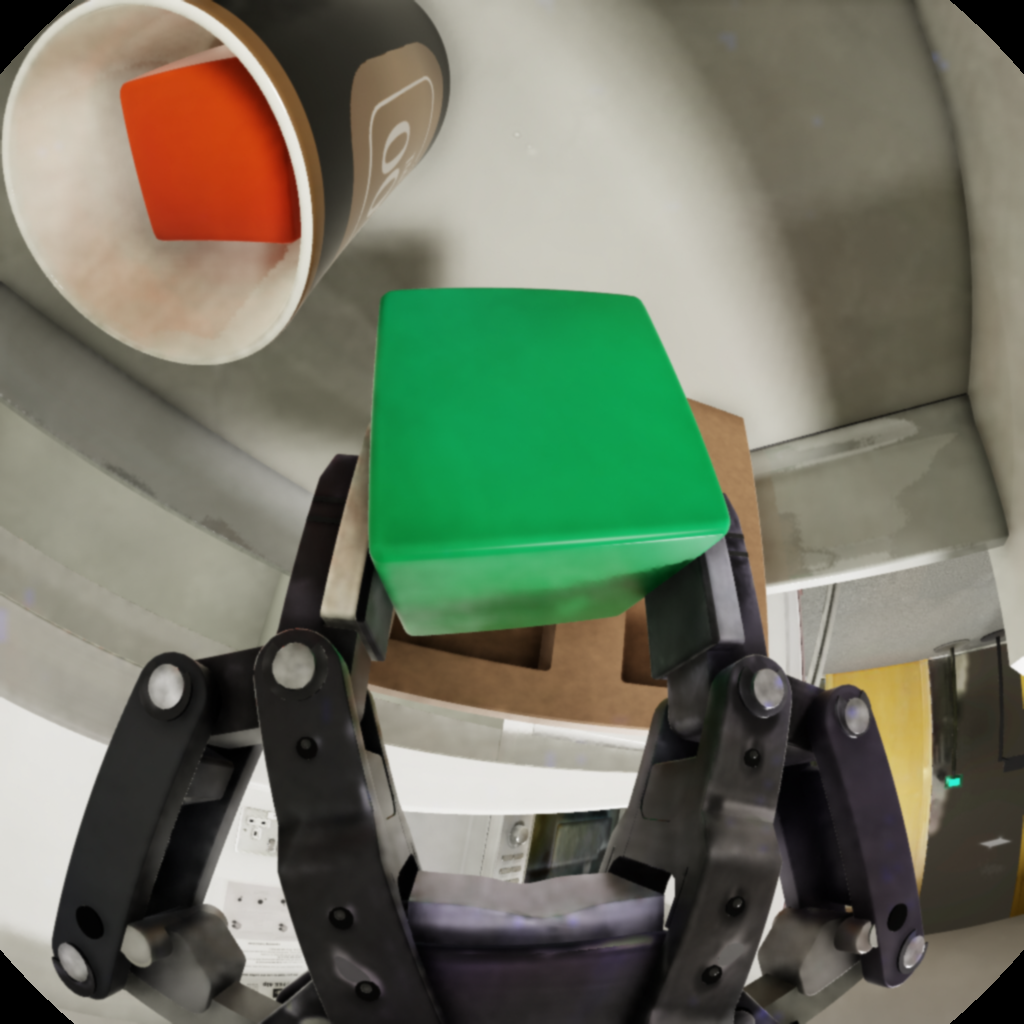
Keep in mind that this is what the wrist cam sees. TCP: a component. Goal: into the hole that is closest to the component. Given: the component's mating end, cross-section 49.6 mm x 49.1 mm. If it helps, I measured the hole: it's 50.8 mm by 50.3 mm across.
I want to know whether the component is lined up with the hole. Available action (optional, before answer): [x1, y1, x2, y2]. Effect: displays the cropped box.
[260, 340, 740, 820]
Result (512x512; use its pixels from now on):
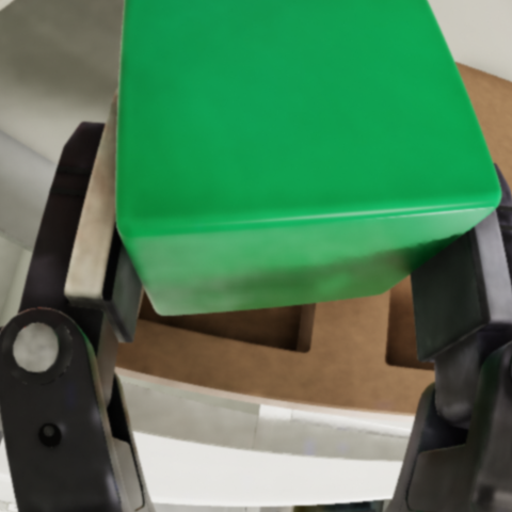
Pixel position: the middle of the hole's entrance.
(236, 252)
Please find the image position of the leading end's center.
(259, 199)
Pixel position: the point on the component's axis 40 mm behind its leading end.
(287, 91)
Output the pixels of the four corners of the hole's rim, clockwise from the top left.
(172, 158), (328, 194), (309, 353), (130, 316)
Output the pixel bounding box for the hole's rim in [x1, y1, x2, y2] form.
[130, 158, 328, 353]
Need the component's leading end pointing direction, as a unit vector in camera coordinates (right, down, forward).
[-0.12, 0.44, 0.89]
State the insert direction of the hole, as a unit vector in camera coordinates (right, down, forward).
[-0.19, 0.46, 0.87]
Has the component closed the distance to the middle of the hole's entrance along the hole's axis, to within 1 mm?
no
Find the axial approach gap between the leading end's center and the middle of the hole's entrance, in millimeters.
36 mm
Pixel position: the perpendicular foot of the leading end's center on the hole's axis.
(257, 198)
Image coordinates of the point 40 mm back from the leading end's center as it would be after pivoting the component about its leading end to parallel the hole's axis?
(304, 87)
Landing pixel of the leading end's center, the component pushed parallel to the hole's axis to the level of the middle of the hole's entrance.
(238, 252)
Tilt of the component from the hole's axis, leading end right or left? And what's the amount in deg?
right, 3°
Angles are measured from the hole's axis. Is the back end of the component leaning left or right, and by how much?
Left, 3°
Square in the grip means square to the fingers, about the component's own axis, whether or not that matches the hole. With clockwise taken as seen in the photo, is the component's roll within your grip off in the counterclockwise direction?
Yes
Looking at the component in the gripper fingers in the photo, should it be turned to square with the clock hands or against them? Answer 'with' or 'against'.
with
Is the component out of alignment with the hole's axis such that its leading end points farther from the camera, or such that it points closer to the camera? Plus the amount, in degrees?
farther, 3°
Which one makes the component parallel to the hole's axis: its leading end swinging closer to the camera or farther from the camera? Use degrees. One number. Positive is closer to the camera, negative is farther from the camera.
3
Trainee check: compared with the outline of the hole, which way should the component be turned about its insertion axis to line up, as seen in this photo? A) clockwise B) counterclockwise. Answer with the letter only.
A
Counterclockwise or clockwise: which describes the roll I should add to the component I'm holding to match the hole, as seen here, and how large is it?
Clockwise, 16°.
